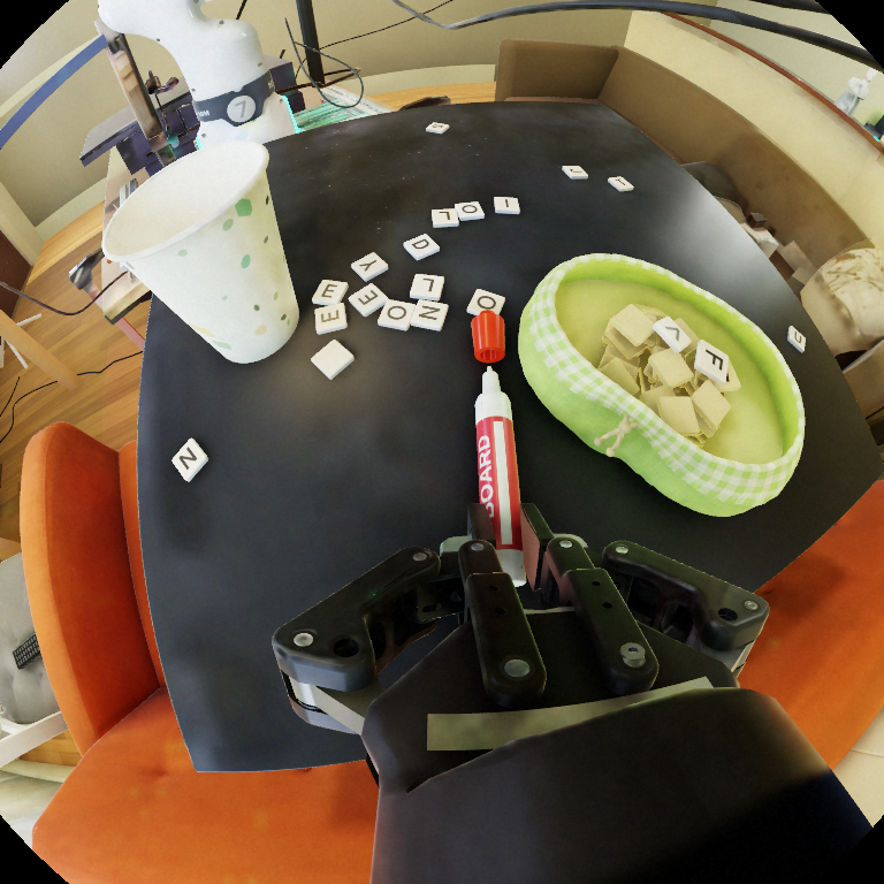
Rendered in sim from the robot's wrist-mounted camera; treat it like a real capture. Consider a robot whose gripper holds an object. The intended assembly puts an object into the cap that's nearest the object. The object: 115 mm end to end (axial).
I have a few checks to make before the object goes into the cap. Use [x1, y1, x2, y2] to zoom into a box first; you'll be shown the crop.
[420, 320, 540, 440]
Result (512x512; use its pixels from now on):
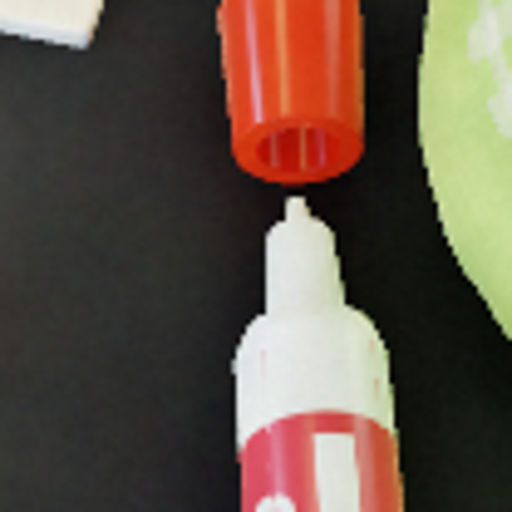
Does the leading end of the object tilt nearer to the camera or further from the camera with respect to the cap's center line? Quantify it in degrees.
10° further
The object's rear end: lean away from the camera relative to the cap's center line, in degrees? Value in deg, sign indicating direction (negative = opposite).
-10
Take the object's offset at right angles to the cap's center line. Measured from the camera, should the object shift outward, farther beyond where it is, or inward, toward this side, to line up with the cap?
Inward
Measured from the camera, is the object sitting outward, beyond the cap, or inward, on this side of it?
Outward
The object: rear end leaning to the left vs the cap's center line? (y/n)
no
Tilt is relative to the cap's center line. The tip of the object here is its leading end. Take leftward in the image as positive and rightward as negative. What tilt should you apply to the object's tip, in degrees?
-2°
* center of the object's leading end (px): (296, 200)
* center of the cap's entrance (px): (298, 150)
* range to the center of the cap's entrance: 21.6 cm
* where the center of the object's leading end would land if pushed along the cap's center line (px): (294, 169)
